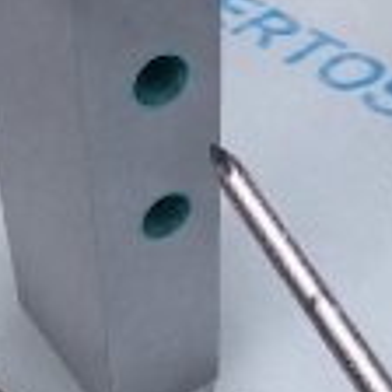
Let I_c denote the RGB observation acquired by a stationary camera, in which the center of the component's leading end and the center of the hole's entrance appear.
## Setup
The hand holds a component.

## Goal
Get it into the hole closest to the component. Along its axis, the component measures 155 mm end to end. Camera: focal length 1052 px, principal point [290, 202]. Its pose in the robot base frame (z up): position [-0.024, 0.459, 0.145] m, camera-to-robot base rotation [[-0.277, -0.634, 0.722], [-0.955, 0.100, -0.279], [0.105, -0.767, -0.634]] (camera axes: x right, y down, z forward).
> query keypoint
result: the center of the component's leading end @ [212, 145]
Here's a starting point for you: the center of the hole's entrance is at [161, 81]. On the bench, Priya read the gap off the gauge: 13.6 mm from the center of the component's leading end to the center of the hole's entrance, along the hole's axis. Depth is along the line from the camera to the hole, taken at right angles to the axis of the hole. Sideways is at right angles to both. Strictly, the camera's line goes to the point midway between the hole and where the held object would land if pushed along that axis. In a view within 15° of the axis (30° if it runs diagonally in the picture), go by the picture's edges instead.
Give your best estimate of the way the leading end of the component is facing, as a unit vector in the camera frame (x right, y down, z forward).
[-0.52, -0.73, 0.45]
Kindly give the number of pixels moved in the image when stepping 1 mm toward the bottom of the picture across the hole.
7.2
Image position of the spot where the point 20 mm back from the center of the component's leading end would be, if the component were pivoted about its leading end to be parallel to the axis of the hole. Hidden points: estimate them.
[304, 232]
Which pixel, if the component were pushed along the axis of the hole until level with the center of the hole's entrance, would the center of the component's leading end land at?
[158, 94]
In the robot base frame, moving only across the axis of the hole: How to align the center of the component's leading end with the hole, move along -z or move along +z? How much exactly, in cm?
0.21 cm +z
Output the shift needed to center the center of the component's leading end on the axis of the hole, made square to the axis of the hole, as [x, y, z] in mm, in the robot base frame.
[0.1, -0.4, 2.1]
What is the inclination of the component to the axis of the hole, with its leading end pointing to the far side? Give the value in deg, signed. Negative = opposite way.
-8
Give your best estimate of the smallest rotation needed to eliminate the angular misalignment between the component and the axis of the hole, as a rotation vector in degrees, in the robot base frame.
[-5, 12, 3]
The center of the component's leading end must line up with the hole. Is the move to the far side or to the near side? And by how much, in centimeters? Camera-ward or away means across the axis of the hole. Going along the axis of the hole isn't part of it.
0.13 cm to the near side
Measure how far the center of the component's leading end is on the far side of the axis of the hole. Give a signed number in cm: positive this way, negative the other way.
+0.13
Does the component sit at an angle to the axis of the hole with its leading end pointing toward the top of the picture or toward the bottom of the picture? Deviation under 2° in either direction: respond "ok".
Up
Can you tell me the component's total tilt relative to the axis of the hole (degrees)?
13
